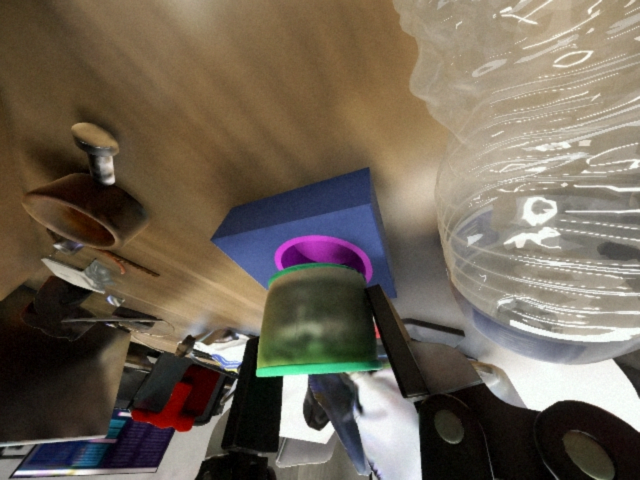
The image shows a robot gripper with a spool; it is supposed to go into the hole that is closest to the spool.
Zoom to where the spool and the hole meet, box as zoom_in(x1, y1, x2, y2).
zoom_in(150, 190, 430, 470)
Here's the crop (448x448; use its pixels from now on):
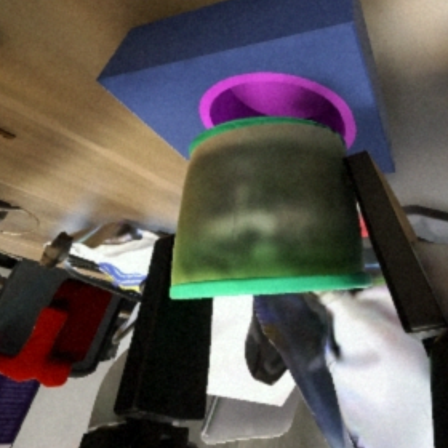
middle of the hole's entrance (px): (277, 128)
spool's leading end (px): (269, 154)
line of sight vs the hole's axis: 57°
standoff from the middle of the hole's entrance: 16.0 mm
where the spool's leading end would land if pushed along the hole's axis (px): (275, 113)
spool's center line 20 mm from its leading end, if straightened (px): (258, 220)
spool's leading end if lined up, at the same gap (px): (271, 168)

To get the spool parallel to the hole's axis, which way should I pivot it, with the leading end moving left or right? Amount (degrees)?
10° right

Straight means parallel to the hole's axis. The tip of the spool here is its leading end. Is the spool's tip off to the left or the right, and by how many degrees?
The left, 10°

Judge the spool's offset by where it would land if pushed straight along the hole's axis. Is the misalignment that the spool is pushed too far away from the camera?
No

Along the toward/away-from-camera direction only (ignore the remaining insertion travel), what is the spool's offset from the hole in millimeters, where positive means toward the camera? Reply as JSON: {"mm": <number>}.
{"mm": 9.1}

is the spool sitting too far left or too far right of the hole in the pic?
too far left

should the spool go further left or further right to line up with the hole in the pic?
further right

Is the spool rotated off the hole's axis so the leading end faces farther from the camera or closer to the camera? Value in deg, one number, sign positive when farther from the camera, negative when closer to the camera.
-5

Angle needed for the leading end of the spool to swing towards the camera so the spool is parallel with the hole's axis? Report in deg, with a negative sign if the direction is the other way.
-5

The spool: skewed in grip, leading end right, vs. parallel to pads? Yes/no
yes
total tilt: 12°
